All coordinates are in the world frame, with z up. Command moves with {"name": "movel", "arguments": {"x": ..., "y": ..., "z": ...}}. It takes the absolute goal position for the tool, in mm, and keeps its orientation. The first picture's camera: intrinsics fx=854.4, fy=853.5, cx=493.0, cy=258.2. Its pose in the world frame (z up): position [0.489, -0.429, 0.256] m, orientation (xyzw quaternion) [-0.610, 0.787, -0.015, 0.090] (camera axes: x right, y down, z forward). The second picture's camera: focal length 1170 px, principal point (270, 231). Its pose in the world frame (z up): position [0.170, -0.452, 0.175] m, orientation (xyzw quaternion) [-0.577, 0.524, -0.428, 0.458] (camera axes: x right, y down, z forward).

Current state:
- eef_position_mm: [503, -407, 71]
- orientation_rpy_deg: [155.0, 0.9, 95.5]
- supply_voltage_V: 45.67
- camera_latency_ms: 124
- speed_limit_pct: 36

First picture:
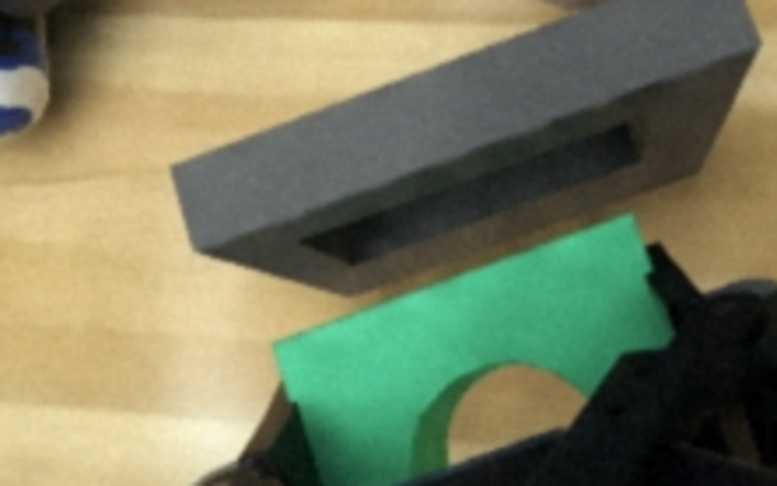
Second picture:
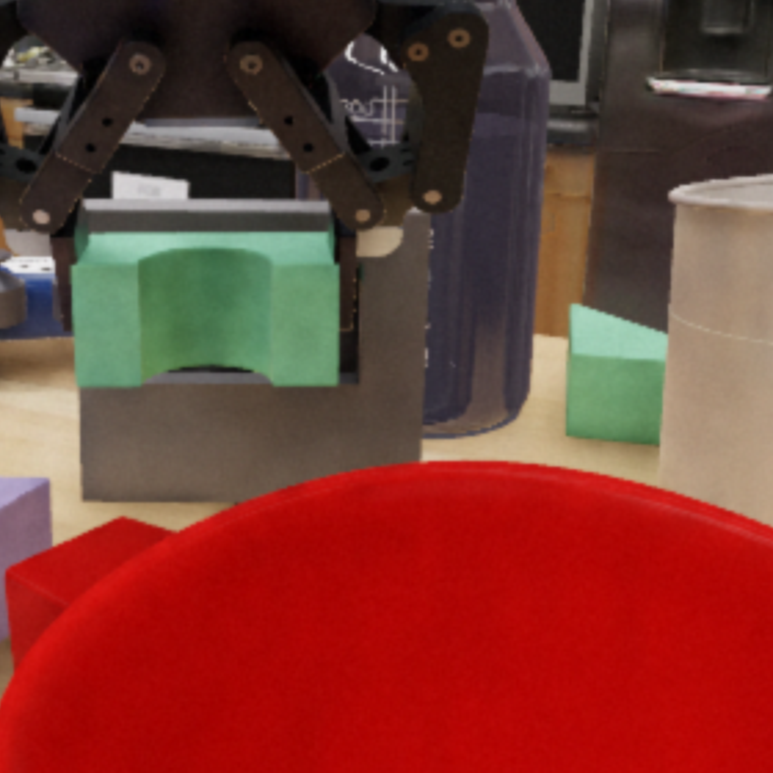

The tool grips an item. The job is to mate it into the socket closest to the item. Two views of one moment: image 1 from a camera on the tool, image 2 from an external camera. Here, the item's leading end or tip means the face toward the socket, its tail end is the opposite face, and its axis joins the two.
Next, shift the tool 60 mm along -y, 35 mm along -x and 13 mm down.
{"name": "movel", "arguments": {"x": 468, "y": -467, "z": 58}}
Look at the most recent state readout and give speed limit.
36%
